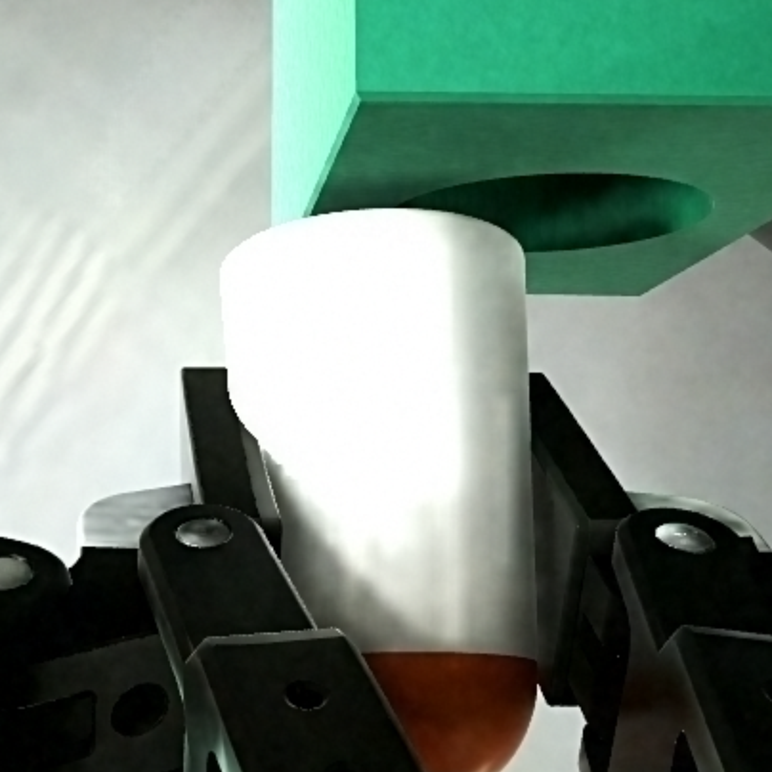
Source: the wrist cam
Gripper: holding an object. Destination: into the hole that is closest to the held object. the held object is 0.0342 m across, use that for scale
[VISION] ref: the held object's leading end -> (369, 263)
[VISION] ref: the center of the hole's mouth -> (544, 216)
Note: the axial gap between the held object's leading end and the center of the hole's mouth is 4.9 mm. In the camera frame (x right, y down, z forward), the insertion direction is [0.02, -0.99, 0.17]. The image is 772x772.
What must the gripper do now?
Swing the object's back end 3° left and 8° away from the camera, pivoting on its leading end. Move the object 20 mm right. Then push it straight in.
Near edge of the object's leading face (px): (357, 206)
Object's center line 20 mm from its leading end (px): (378, 433)
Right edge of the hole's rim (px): (712, 210)
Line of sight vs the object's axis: 69°
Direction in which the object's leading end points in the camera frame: [0.00, -0.95, 0.31]
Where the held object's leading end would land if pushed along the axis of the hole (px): (368, 222)
